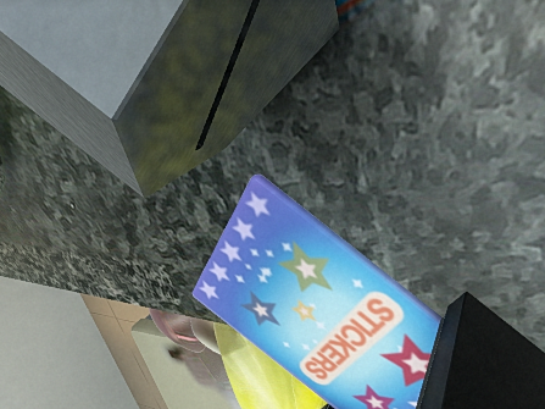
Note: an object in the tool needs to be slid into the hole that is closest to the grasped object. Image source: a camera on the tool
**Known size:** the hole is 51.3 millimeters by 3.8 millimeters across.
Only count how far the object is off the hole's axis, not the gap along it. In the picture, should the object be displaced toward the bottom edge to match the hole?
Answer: No
